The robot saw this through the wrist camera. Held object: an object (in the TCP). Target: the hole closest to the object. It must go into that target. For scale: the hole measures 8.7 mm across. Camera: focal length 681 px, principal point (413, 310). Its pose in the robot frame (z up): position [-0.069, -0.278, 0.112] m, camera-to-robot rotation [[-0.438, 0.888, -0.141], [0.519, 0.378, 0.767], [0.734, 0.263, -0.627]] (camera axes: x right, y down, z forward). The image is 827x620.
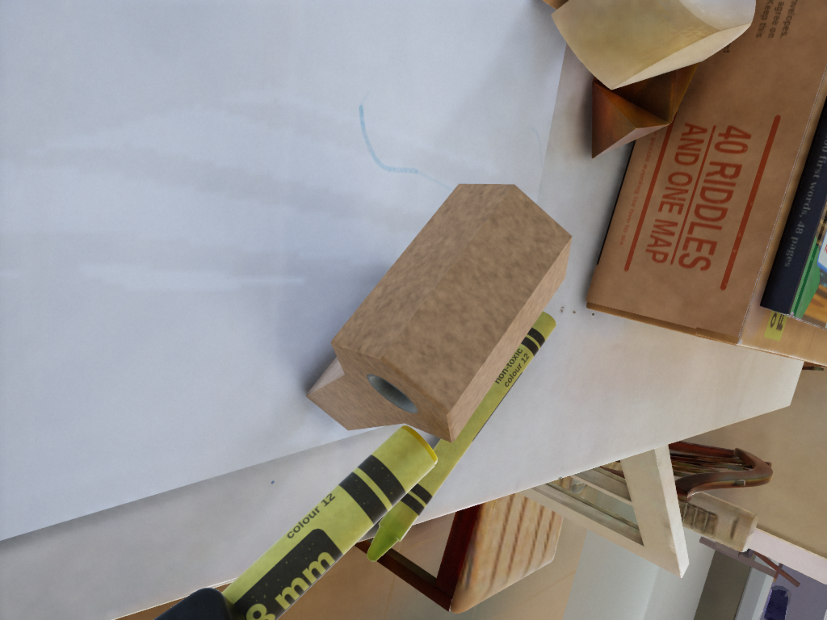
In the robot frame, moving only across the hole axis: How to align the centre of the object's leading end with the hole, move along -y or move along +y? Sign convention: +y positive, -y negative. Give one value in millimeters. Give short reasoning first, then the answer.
Move right ≈ -8.2 mm, along [0.18, 0.58, 0.80]
Move farther from the camera ≈ 0.1 mm, along [0.23, 0.76, -0.60]
y: -8.2 × 0.58 + 0.1 × 0.76 = -4.7 mm
So: -4.7

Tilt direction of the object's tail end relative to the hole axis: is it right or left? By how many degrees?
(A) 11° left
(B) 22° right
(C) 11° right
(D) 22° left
A

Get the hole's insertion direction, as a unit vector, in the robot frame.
[-0.96, 0.29, 0.00]

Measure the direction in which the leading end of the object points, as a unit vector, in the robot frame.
[-0.90, 0.40, 0.15]

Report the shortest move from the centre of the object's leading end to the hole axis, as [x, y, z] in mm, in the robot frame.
[-1.4, -4.6, -6.7]

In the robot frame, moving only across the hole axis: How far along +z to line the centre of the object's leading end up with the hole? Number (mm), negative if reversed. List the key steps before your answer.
Move right ≈ -8.2 mm, along [0.18, 0.58, 0.80]
Move farther from the camera ≈ 0.1 mm, along [0.23, 0.76, -0.60]
z: -8.2 × 0.8 + 0.1 × -0.6 = -6.6 mm
So: -6.6
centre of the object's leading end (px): (421, 443)
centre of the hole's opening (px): (391, 394)
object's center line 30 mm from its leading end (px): (270, 586)
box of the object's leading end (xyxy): [403, 423, 439, 462]
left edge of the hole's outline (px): (369, 377)
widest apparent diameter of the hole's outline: 55 px
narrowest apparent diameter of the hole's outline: 14 px
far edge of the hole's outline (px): (388, 399)
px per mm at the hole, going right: 6.3
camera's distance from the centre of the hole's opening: 10.9 cm
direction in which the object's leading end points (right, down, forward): [0.72, -0.61, 0.34]
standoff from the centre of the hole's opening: 3.6 mm
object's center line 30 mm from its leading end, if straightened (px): (300, 615)
